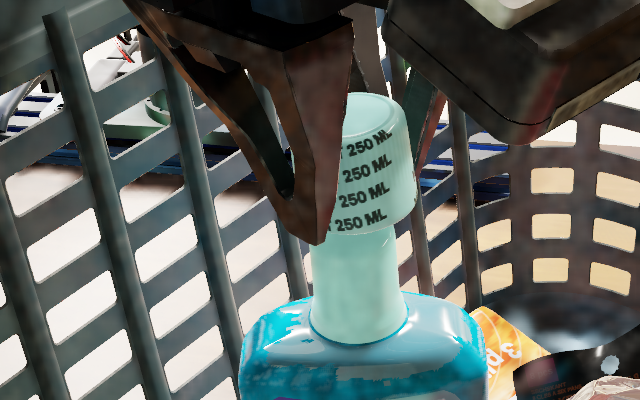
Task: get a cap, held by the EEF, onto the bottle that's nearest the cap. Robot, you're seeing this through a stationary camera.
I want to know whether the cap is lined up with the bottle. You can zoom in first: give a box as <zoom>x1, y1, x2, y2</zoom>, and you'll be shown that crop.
<zoom>250, 80, 470, 300</zoom>
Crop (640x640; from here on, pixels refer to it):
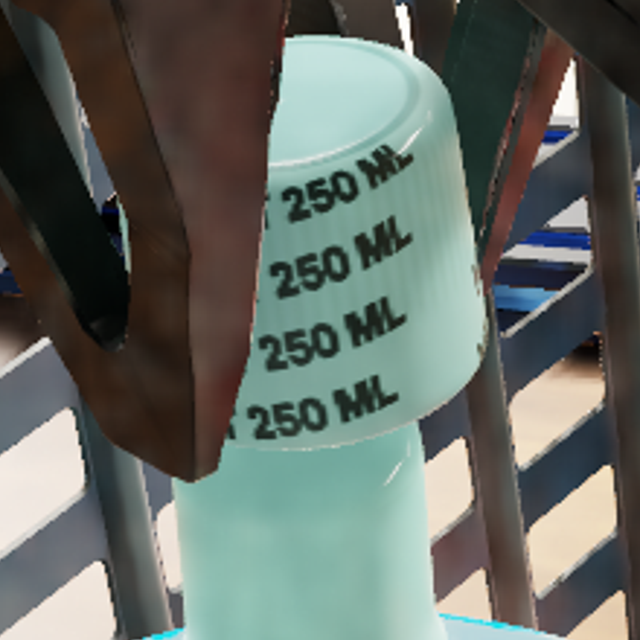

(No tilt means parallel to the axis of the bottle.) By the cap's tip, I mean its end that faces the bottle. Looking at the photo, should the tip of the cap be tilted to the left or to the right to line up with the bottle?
To the left.

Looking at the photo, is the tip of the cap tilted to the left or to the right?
To the right.
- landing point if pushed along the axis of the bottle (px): (319, 412)

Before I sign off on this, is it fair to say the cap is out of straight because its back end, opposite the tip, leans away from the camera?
Yes

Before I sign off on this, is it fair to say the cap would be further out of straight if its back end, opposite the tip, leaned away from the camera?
Yes
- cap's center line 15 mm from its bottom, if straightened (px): (305, 231)
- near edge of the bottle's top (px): (300, 512)
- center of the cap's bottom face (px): (316, 364)
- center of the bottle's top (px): (295, 438)

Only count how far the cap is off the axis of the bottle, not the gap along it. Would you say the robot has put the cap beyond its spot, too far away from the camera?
Yes

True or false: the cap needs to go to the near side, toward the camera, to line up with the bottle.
True
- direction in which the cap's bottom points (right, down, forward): [0.14, 0.85, 0.51]
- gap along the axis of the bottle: 5.6 mm
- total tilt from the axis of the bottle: 4°
